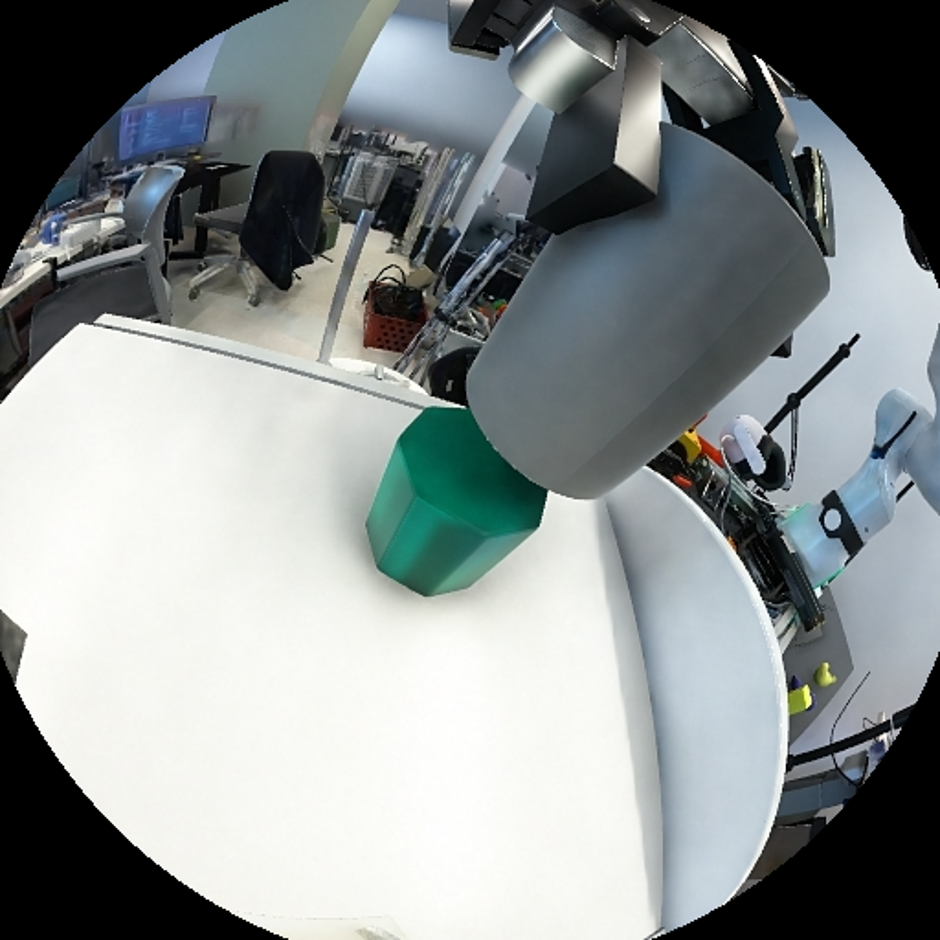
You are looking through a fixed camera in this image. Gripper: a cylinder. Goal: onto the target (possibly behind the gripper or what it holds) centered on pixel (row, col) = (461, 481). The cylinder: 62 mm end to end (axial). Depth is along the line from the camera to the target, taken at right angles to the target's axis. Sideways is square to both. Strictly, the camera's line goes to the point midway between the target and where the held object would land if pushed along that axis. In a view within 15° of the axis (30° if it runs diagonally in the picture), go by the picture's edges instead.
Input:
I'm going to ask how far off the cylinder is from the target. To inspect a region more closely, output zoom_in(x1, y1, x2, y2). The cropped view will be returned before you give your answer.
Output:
zoom_in(270, 40, 820, 590)
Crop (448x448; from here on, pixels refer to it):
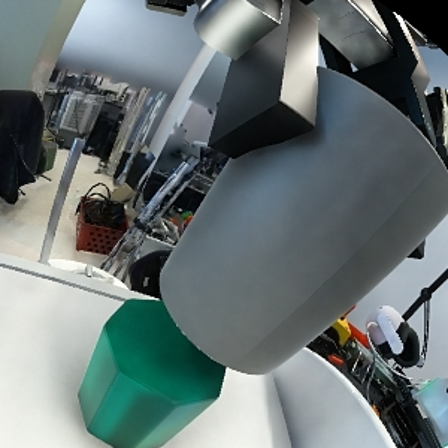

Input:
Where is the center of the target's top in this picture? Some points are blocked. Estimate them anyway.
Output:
[172, 343]

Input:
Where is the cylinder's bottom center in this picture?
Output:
[226, 310]

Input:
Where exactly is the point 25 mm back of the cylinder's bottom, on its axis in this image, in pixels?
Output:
[283, 245]

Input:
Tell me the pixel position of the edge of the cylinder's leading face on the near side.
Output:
[198, 352]

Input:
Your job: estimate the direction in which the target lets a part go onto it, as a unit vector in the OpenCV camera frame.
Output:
[-0.41, 0.60, 0.68]

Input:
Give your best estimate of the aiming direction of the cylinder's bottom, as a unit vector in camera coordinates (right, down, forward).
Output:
[-0.43, 0.54, 0.72]

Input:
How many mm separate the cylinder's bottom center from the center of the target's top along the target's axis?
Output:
15.2 mm

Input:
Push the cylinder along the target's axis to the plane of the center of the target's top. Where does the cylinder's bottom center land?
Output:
[200, 343]

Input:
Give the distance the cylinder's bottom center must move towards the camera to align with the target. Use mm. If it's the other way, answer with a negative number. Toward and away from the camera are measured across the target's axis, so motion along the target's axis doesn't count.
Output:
8.1

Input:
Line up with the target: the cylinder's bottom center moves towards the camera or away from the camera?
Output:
Towards

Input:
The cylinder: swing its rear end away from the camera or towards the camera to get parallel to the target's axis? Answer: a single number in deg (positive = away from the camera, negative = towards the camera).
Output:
3

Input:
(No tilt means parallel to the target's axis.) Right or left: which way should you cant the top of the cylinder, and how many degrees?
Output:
Left, 3 degrees

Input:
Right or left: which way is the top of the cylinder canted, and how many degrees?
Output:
Right, 3 degrees

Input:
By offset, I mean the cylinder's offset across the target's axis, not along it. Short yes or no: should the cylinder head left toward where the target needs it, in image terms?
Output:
Yes

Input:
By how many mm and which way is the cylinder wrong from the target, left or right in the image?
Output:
6.9 mm right
